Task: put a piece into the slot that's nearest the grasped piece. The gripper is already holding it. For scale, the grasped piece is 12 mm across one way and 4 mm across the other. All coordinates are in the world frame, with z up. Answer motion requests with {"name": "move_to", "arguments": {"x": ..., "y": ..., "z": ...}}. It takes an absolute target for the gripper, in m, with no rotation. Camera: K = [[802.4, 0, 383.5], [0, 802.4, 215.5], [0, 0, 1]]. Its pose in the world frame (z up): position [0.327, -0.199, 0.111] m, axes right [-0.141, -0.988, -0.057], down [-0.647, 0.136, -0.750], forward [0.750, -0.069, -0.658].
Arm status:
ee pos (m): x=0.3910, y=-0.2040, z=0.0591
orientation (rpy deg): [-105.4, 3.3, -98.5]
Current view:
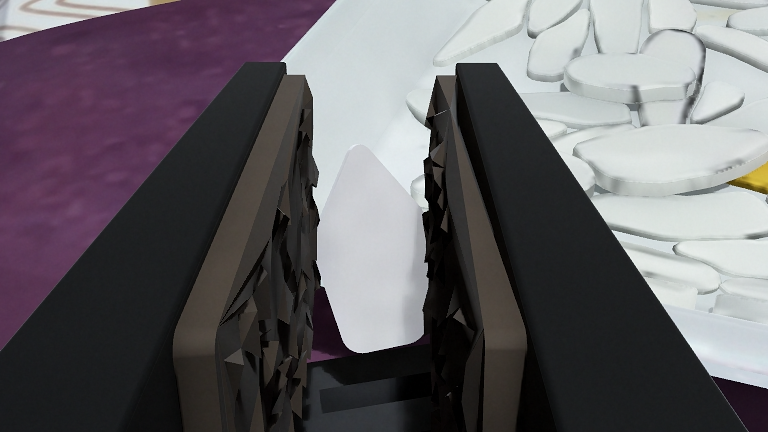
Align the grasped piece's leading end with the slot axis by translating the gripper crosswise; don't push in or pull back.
{"name": "move_to", "arguments": {"x": 0.3906, "y": -0.2036, "z": 0.0593}}
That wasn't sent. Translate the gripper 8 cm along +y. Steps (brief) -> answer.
Now at x=0.3910, y=-0.2040, z=0.0591
Move by x=0.0000, y=0.0800, z=0.0000
x: 0.3910 + 0.0000 = 0.3910
y: -0.2040 + 0.0800 = -0.1240
z: 0.0591 + 0.0000 = 0.0591
Final answer: {"name": "move_to", "arguments": {"x": 0.3910, "y": -0.1240, "z": 0.0591}}
